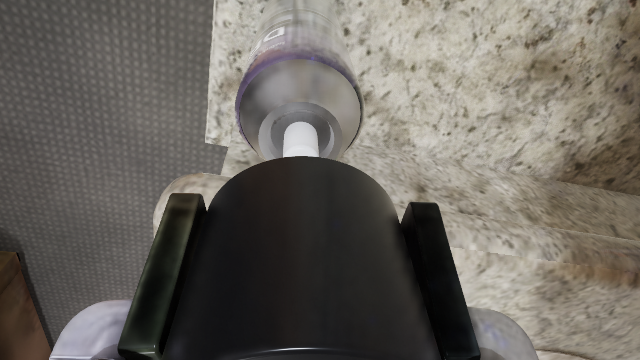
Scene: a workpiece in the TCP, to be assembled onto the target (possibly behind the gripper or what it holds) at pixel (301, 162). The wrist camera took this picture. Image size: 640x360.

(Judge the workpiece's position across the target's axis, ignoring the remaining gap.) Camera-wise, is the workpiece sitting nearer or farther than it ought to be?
farther
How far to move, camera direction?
3.8 mm toward the camera.
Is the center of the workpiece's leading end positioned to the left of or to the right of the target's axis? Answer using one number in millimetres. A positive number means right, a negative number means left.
+0.2
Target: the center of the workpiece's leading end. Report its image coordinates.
(302, 235)
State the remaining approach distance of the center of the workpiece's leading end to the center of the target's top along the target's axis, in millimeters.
29.3 mm
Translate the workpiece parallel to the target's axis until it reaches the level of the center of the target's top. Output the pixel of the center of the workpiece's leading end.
(301, 172)
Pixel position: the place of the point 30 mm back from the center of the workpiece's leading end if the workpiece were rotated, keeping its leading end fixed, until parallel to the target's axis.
(304, 341)
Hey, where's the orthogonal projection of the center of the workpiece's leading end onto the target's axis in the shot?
(301, 225)
